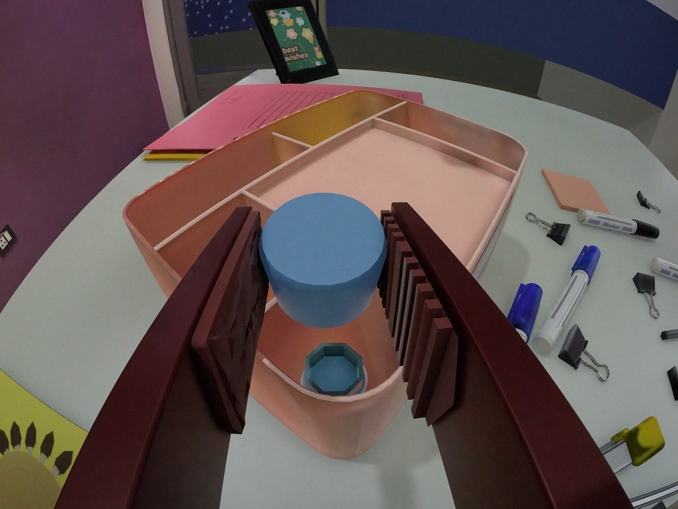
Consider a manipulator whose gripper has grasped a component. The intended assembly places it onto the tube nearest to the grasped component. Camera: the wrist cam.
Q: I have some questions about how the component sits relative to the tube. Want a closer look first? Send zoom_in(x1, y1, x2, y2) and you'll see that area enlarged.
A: zoom_in(130, 180, 450, 500)
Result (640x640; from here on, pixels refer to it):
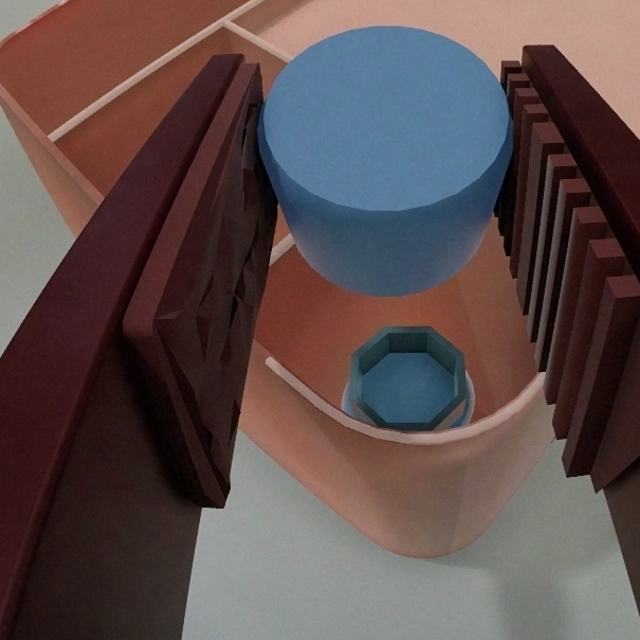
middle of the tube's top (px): (407,376)
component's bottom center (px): (388,213)
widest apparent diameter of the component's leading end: 192 px
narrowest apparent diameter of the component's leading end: 162 px
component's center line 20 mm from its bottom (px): (385,112)
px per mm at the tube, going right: 6.0
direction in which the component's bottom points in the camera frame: [-0.02, 0.62, 0.79]
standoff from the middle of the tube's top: 33.9 mm
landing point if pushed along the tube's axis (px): (395,333)
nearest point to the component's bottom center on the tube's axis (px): (404,265)
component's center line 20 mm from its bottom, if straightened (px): (382,99)
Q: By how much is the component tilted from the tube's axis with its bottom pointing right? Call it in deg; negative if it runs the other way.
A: -1
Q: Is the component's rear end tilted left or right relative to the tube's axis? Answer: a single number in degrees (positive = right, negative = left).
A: 1
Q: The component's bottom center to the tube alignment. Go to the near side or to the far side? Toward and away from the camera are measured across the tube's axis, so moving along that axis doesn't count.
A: near side
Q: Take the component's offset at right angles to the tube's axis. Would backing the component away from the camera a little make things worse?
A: Yes
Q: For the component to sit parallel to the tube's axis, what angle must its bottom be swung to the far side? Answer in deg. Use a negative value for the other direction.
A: -6
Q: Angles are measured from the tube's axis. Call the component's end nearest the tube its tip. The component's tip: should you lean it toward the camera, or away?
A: toward
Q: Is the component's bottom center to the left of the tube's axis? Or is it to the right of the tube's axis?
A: left
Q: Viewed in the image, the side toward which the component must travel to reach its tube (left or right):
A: Right
